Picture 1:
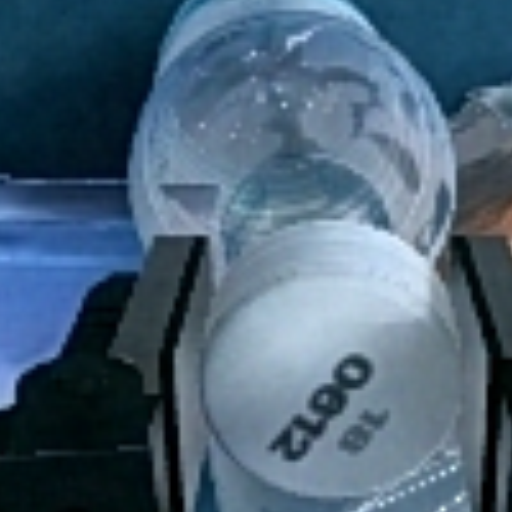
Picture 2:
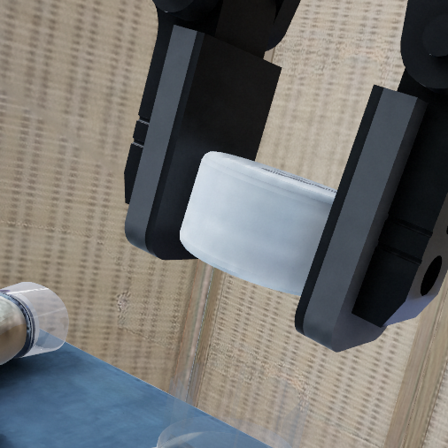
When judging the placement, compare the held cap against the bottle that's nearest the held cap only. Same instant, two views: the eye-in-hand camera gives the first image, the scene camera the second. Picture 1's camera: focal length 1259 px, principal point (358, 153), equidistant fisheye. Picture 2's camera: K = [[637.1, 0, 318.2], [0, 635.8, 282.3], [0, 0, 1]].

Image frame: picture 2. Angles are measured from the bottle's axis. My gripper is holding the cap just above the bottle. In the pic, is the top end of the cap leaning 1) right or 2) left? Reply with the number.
1
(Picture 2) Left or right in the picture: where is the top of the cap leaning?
Right
